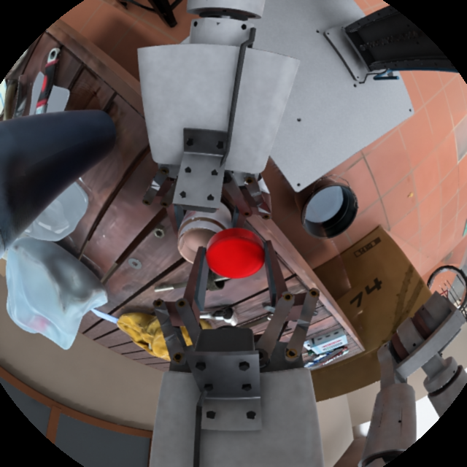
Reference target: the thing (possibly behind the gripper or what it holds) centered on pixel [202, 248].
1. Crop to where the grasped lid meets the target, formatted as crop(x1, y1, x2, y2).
crop(110, 170, 300, 360)
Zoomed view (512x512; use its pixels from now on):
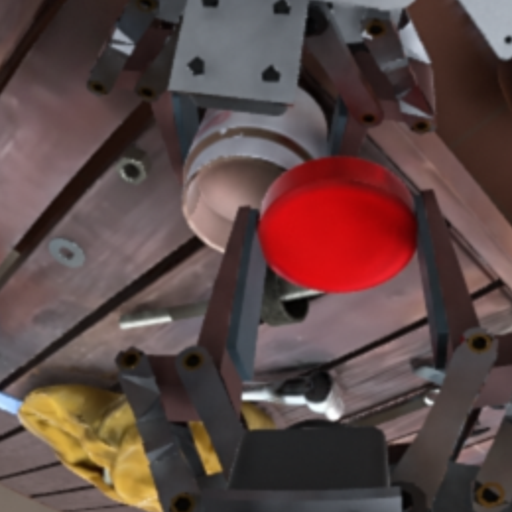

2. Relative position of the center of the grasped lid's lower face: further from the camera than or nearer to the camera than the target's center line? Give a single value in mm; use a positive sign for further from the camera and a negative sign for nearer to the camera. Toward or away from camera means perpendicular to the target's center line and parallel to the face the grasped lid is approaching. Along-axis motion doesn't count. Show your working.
Leading end at (338, 218), target at (247, 212)
Gap along the axis ≈ 3.2 mm
Pushed straight on, it lands at (338, 212)
Its miss has a component of 9.0 px nearer to the camera
Scale that way ≈ 2.04 px/mm
Offset = 9.0 / 2.04 = 4.4 mm
Answer: -4.4
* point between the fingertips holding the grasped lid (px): (337, 214)
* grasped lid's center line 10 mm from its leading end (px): (338, 237)
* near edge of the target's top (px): (249, 155)
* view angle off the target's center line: 42 degrees
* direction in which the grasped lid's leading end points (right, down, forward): [0.00, -0.61, 0.79]
